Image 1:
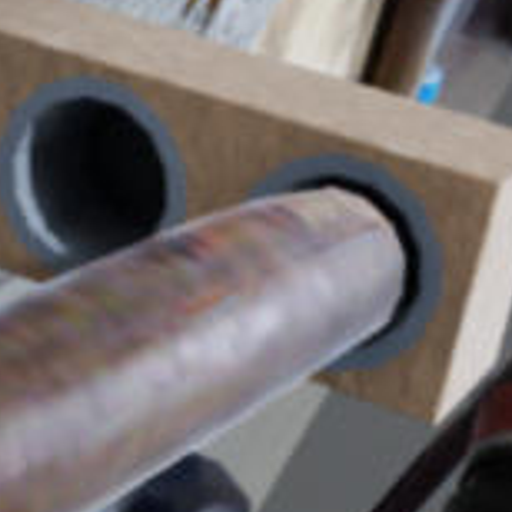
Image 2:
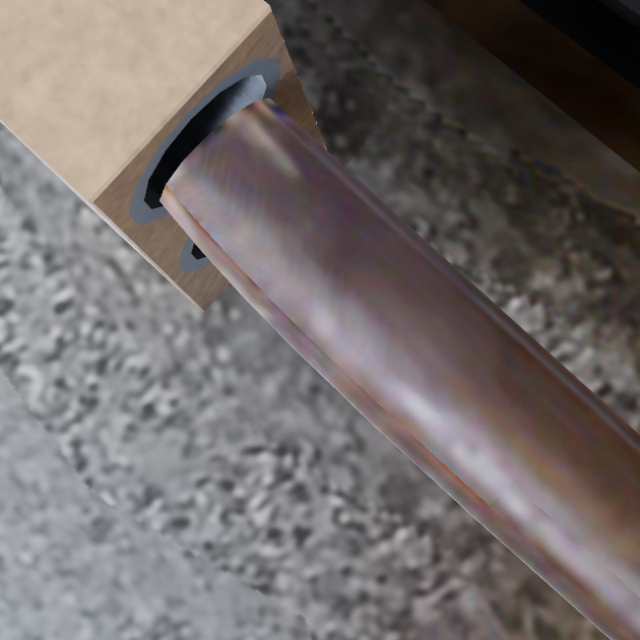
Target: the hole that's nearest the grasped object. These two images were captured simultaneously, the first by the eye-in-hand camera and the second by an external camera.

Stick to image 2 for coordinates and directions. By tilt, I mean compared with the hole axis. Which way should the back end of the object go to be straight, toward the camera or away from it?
Toward the camera, by 3°.
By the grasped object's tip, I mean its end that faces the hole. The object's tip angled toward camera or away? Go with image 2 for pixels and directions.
toward
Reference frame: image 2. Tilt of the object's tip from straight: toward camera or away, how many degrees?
Toward, 3°
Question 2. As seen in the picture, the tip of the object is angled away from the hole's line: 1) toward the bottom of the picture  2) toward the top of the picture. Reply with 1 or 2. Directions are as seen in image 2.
2
